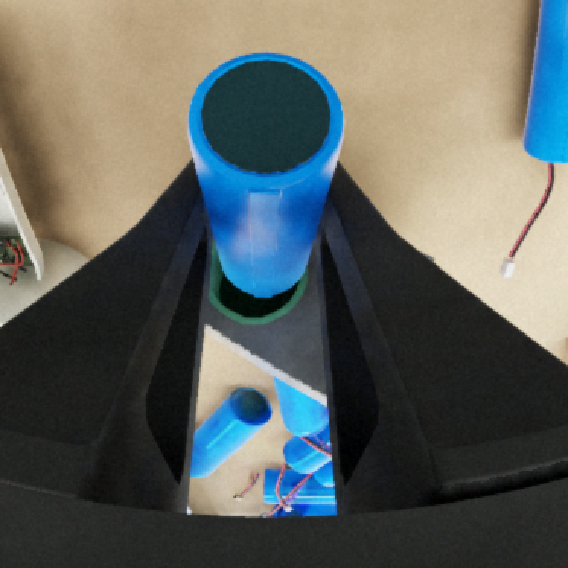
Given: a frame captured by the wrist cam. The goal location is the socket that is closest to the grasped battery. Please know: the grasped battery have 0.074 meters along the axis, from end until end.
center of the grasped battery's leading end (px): (263,257)
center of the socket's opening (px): (254,273)
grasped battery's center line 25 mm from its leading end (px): (264,227)
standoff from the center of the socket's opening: 1 mm
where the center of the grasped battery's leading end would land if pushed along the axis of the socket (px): (264,258)
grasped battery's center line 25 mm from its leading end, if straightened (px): (256,223)
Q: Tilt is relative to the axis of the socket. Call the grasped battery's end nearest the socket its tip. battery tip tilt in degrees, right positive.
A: -3
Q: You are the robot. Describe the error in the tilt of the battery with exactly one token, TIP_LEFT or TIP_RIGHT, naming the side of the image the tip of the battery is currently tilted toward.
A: TIP_LEFT
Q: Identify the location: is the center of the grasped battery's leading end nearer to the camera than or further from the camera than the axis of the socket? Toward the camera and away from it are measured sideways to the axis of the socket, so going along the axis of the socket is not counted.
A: further
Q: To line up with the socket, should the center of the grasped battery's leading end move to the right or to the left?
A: left
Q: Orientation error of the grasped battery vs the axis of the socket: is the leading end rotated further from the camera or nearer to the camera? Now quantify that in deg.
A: 3° further
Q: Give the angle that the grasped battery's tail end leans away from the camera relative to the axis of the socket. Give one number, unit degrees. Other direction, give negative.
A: -3
